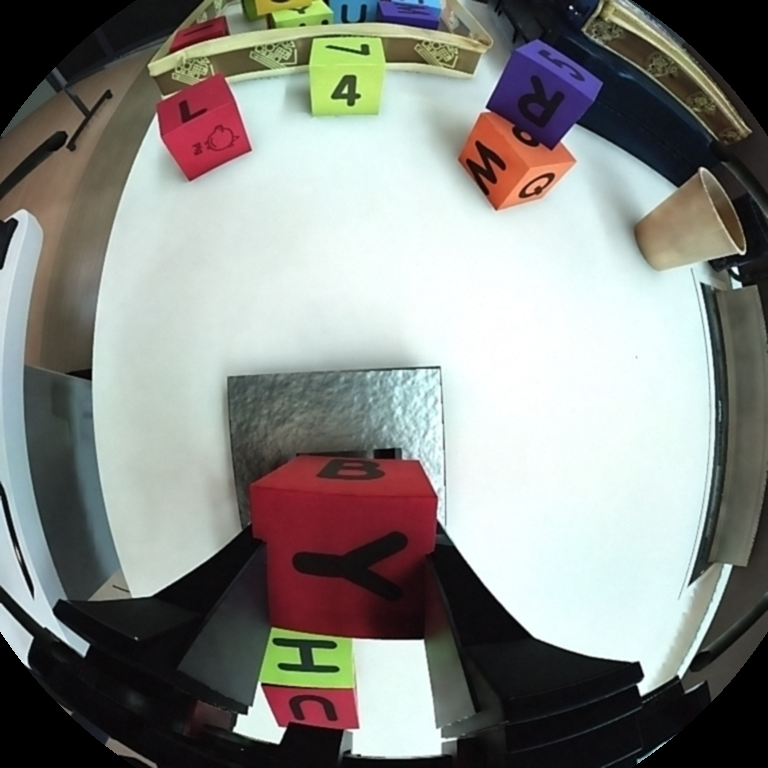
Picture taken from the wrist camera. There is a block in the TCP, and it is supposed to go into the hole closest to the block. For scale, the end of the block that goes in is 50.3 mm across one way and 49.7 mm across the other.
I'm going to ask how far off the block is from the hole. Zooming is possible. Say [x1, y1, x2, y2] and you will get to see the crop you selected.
[230, 390, 460, 620]
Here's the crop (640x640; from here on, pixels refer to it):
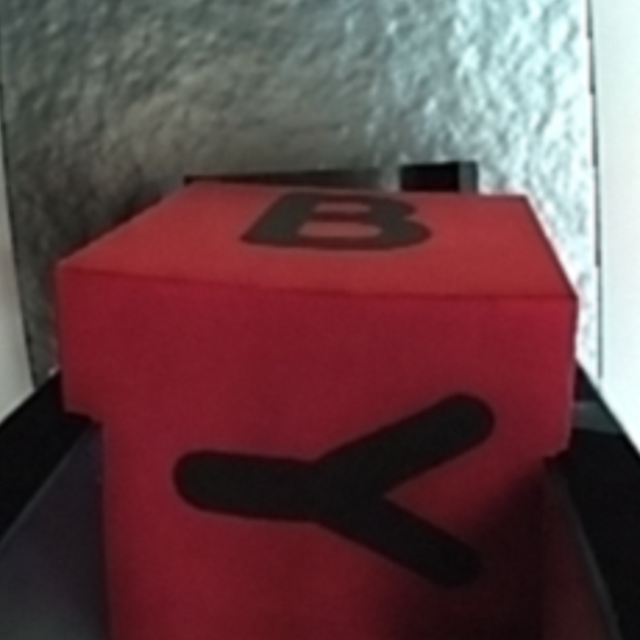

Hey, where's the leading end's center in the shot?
[355, 345]

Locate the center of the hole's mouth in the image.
[329, 320]

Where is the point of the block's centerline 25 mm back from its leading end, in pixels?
[337, 413]

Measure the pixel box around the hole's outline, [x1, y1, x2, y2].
[159, 159, 490, 459]

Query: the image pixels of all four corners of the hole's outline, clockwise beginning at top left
[159, 176], [477, 159], [490, 440], [193, 459]

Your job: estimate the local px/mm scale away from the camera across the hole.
5.7

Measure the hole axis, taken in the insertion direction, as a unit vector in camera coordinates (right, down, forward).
[-0.11, 0.05, 0.99]

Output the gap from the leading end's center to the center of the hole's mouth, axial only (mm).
9.5 mm

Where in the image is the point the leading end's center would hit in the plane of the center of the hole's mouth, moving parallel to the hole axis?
[353, 325]

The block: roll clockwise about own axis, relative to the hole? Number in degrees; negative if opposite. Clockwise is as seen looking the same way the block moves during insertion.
5

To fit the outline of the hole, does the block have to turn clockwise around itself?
no

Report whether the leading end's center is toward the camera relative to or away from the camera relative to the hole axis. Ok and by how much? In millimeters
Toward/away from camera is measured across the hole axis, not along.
away, 1.0 mm

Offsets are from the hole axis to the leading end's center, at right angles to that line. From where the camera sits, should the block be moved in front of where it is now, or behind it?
in front

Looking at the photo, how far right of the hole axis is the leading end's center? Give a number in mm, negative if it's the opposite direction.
4.0

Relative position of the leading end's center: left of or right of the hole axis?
right
